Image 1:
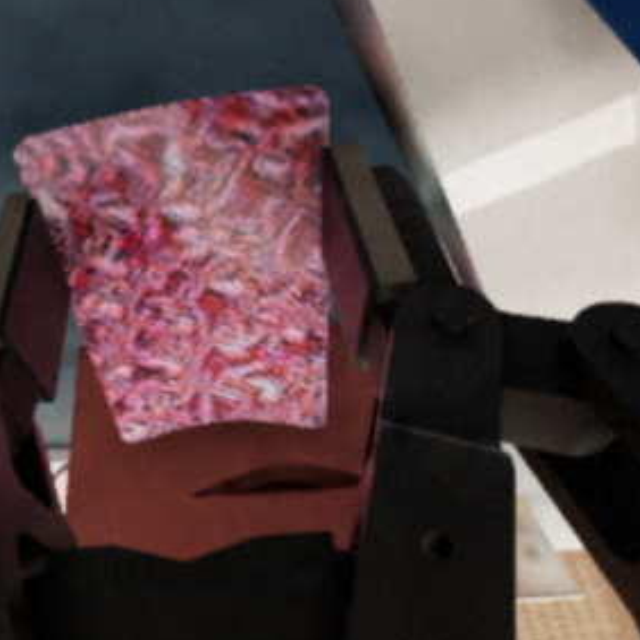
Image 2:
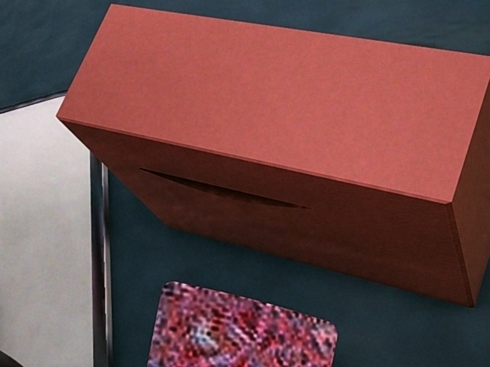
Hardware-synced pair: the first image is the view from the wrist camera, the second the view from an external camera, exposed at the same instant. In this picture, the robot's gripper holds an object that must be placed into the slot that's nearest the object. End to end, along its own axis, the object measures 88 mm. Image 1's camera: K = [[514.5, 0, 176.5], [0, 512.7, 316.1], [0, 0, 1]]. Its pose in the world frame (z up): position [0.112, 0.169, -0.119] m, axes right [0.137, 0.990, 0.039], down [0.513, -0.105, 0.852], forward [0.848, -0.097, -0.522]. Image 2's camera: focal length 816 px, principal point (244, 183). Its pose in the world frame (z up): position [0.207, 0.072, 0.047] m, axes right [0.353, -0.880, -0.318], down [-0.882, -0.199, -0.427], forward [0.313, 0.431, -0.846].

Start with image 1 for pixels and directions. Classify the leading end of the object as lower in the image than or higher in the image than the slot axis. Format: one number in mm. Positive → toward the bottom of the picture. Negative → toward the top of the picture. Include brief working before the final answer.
Leading end at (223, 428), slot at (284, 477)
Gap along the axis ≈ 27.2 mm
Pushed straight in, it lands at (228, 456)
Its miss has a component of 23.4 px toward the top of the picture
Scale that way ≈ 3.16 px/mm
Offset = 23.4 / 3.16 = 7.4 mm
Answer: -7.4

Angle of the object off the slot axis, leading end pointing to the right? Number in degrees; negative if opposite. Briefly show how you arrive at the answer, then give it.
Leading end at (223, 428)
50 mm back along its center line: (196, 283)
If it were straight, that would be at (207, 346)
The difference has a component of 10.8 px to the left
At about 4.78 px/mm, that's 10.8 / 4.78 = 2.3 mm
Its tail end leans asin(2.3 / 50) = 3° that way, so its leading end points to the right
Answer: 3

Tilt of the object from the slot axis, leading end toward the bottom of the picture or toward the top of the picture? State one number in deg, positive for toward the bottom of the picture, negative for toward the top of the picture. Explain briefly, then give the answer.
Leading end at (223, 428)
50 mm back along its center line: (196, 283)
If it were straight, that would be at (207, 346)
The difference has a component of 70.6 px toward the top of the picture
At about 4.07 px/mm, that's 70.6 / 4.07 = 17.3 mm
Its tail end leans asin(17.3 / 50) = 20° that way, so its leading end points toward the bottom of the picture
Answer: 20
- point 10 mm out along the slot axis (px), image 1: (285, 469)
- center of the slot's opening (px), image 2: (225, 192)
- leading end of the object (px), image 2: (251, 300)
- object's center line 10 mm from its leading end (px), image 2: (244, 334)
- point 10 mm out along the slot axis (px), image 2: (212, 222)
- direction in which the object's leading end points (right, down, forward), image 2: [0.19, -0.98, 0.01]
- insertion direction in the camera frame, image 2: [0.35, -0.88, 0.31]
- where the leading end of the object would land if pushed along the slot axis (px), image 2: (283, 215)
